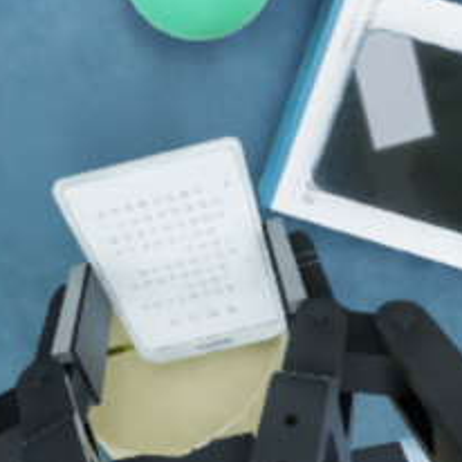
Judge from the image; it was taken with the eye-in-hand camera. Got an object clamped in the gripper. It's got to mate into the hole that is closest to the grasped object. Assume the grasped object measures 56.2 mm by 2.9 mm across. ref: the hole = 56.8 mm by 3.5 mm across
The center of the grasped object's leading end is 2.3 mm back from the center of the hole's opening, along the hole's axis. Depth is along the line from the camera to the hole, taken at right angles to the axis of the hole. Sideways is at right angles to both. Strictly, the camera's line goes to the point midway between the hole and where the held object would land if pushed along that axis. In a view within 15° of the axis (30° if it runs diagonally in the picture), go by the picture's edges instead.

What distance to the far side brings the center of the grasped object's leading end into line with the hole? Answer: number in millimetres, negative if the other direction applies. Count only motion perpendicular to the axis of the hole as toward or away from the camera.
17.6
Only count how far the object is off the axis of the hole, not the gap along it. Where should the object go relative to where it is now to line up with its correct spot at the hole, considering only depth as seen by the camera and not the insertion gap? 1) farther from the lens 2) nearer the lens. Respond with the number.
1
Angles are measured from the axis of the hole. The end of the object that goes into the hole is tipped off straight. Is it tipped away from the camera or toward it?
away
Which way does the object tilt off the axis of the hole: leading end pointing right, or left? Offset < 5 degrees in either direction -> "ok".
ok
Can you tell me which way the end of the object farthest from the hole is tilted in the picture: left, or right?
Right
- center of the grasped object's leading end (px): (216, 348)
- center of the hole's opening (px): (171, 336)
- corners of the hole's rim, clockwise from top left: (106, 349), (238, 314), (239, 322), (105, 357)
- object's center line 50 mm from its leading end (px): (182, 262)
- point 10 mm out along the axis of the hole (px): (163, 321)
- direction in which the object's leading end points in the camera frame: [0.25, 0.81, 0.54]
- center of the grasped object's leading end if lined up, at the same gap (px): (169, 332)
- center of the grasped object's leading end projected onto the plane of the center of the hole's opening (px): (218, 351)
